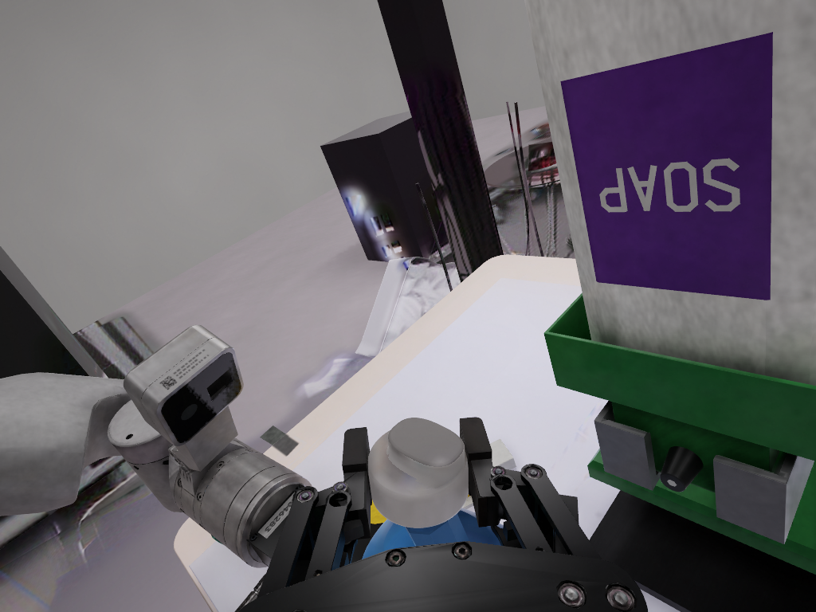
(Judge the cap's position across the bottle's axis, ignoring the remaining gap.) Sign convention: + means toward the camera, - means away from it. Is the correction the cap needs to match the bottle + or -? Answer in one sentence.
The correction is +.

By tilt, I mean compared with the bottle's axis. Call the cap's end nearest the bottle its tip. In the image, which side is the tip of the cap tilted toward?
Left

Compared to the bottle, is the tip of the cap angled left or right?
Left.
